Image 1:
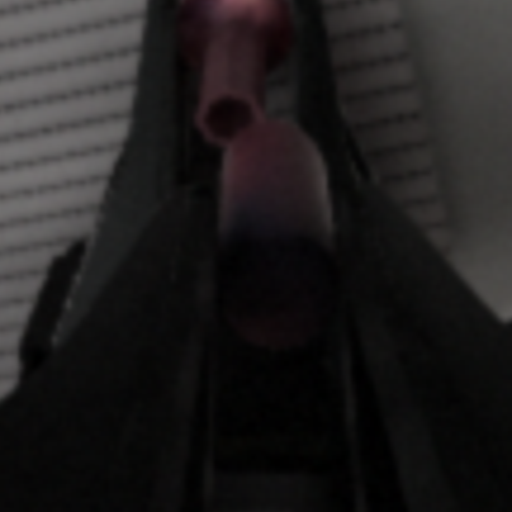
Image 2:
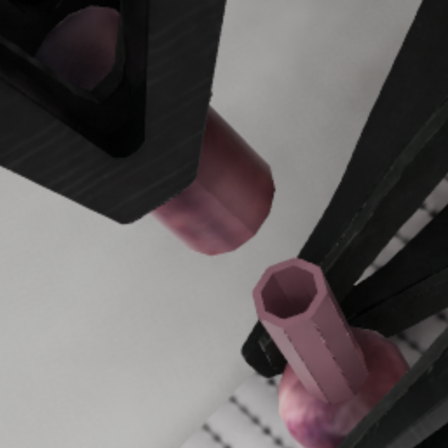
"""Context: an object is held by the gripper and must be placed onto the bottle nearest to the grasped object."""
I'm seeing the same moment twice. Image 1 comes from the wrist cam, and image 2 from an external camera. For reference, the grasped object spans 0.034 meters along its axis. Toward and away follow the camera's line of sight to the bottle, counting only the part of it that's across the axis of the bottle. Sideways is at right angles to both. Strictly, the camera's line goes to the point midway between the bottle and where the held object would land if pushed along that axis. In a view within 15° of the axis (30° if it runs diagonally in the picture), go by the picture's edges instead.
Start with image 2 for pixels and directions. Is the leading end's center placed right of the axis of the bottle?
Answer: No
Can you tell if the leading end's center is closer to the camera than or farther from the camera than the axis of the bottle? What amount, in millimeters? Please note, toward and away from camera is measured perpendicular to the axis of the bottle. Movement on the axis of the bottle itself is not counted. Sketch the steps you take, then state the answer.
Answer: Image 2: leading end at (227, 205), bottle at (289, 291)
Image 1: leading end at (272, 167), bottle at (230, 119)
Let g be the gap along the axis, d the offset away from image 2's camera, and s the offset to the right in image 2
s ≈ -1.3 mm
In image 2 it looks 14.8 mm out along the axis: 0.59 g + 0.81 d + 0.01 s = 14.8
In image 1 it looks 7.1 mm across the axis (right is positive): 1.0 d + 0.02 s = 7.1
Solving: g = 15.3 mm, d = 7.1 mm
Answer: Farther, 7.1 mm
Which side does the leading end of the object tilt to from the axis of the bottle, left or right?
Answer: Right
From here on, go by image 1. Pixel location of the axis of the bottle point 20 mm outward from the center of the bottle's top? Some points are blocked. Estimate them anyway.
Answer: (226, 190)
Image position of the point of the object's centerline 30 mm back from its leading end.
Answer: (277, 275)
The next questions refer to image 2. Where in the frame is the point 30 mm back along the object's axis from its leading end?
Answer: (93, 80)
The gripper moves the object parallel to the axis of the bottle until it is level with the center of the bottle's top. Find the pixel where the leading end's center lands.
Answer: (262, 264)
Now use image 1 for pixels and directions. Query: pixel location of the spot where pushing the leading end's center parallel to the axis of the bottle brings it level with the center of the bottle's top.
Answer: (270, 114)
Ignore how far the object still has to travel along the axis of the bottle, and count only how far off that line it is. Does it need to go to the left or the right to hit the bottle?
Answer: left
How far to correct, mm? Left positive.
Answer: 7.2 mm
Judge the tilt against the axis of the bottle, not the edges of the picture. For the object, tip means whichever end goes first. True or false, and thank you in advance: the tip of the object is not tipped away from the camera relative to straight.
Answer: False
